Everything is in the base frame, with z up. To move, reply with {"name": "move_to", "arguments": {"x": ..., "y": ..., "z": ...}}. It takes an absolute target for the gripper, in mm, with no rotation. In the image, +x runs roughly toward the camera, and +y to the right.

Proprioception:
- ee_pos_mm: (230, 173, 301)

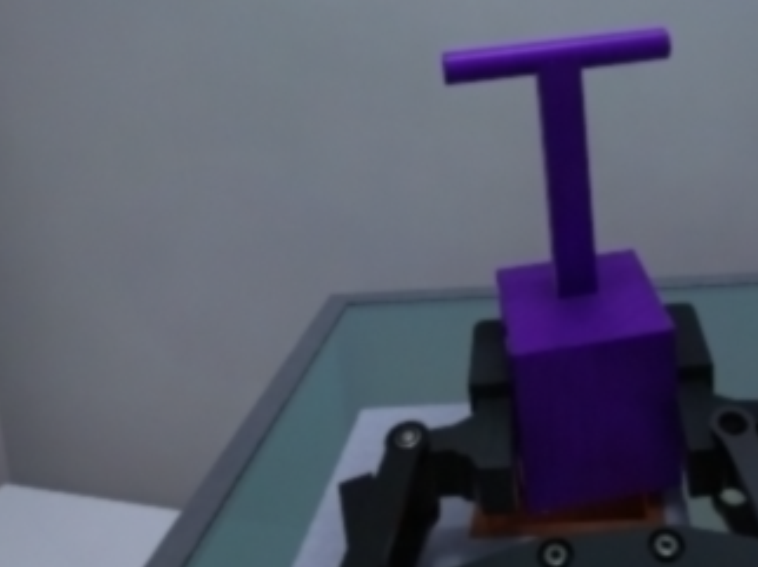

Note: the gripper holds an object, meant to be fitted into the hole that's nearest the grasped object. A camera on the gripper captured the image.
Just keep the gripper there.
{"name": "move_to", "arguments": {"x": 230, "y": 173, "z": 301}}
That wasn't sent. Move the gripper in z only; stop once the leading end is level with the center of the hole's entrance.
{"name": "move_to", "arguments": {"x": 230, "y": 173, "z": 296}}
